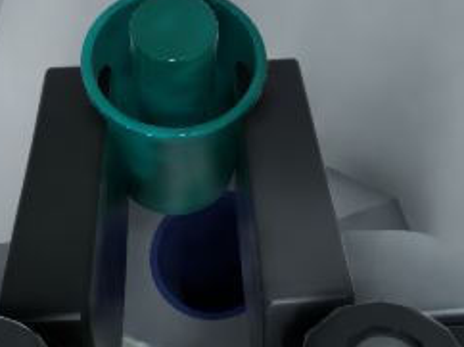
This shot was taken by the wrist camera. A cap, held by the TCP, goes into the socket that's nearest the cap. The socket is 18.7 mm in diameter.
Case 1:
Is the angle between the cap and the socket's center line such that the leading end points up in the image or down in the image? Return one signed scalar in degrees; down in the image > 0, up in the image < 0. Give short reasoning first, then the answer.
Leading end at (174, 162)
20 mm back along its center line: (174, 71)
If it were straight, that would be at (131, 90)
The difference has a component of 18.0 px up in the image
At about 8.49 px/mm, that's 18.0 / 8.49 = 2.1 mm
Its back end leans asin(2.1 / 20) = 6° that way, so its leading end points down in the image
Answer: 6
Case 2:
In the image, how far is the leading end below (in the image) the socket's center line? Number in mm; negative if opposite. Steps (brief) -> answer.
Leading end at (174, 162), socket at (215, 253)
Gap along the axis ≈ 29.1 mm
Pushed straight in, it lands at (216, 230)
Its miss has a component of 22.6 px up in the image
Scale that way ≈ 6.09 px/mm
Offset = 22.6 / 6.09 = 3.7 mm
Answer: -3.7
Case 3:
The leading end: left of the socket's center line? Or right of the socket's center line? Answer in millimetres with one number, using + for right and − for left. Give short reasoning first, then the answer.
Leading end at (174, 162), socket at (215, 253)
Gap along the axis ≈ 29.1 mm
Pushed straight in, it lands at (216, 230)
Its miss has a component of 1.7 px right
Scale that way ≈ 6.24 px/mm
Offset = 1.7 / 6.24 = 0.3 mm
Answer: 0.3
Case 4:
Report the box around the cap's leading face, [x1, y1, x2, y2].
[114, 110, 235, 216]
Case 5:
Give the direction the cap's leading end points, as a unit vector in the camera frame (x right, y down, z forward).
[-0.04, 0.47, 0.88]
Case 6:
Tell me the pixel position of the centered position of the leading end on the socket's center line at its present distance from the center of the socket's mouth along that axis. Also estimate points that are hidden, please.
(172, 189)
